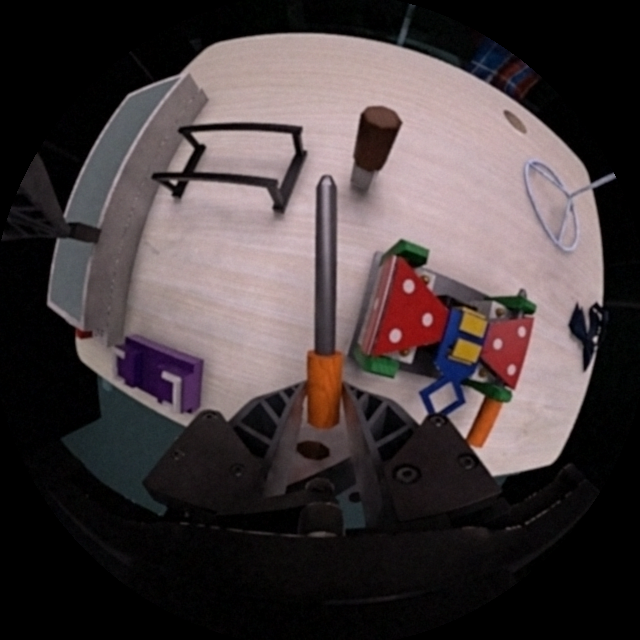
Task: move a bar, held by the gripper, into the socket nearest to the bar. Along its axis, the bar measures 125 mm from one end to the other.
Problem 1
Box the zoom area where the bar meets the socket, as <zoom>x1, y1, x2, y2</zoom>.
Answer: <zoom>210, 280, 420, 490</zoom>
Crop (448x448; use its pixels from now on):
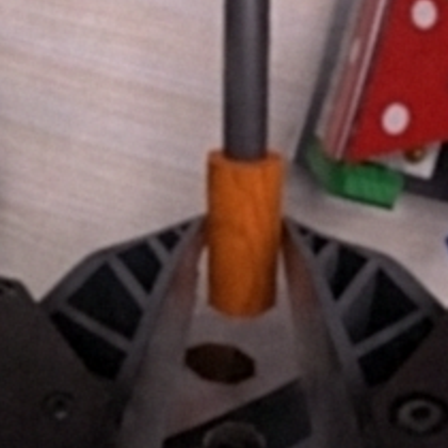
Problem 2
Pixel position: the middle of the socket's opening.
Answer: (220, 362)
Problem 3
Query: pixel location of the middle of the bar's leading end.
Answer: (242, 299)
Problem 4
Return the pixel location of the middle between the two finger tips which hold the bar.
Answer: (243, 223)
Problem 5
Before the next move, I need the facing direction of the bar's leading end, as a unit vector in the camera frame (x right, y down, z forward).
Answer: [-0.01, 0.99, 0.16]
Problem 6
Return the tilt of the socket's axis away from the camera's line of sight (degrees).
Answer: 54°
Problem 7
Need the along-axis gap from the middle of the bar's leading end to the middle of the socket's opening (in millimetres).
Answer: 19 mm
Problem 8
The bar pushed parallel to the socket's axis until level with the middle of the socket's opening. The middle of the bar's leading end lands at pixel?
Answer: (227, 358)
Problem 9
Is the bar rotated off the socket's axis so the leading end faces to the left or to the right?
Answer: Right
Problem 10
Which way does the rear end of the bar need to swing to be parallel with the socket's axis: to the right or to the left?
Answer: Right
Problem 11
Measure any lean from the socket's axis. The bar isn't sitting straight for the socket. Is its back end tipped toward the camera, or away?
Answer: Toward
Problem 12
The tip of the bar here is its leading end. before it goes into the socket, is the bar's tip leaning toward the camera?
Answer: no
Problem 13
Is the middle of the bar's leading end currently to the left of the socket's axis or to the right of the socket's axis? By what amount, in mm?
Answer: Right, 2 mm
